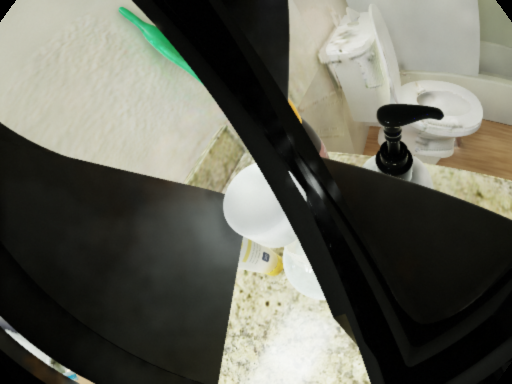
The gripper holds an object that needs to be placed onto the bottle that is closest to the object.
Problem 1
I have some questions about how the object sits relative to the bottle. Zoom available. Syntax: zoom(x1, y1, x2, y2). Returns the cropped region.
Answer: zoom(210, 160, 350, 300)
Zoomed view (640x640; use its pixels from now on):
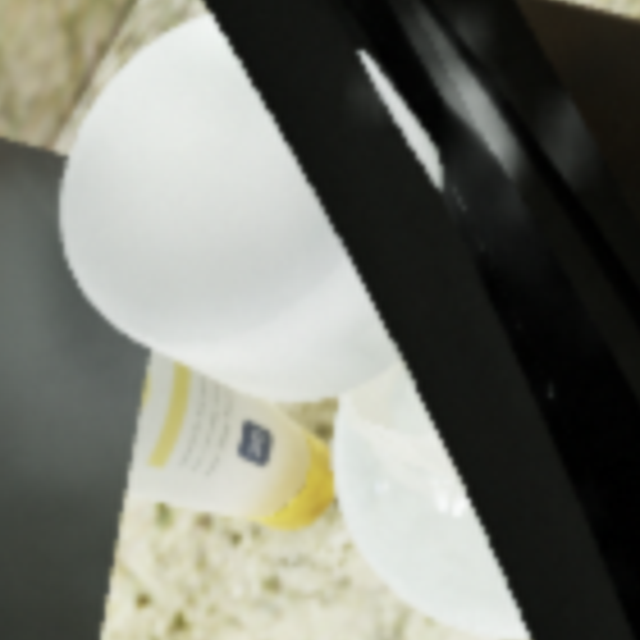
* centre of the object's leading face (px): (306, 244)
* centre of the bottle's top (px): (419, 353)
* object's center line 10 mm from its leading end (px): (258, 204)
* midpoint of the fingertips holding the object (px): (238, 141)
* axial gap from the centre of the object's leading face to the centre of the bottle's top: 31 mm
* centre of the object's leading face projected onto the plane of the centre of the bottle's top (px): (422, 356)
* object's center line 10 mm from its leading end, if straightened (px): (253, 193)

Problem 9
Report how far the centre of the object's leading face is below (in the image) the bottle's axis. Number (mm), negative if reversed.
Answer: +1

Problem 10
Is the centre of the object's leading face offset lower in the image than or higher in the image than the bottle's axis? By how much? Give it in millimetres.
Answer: 1 mm lower

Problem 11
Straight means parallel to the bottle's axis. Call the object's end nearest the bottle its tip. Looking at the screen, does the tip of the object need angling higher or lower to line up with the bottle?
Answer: Lower

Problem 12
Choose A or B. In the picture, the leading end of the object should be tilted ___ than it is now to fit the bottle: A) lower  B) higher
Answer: A

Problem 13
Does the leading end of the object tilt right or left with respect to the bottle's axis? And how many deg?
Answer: 2° left
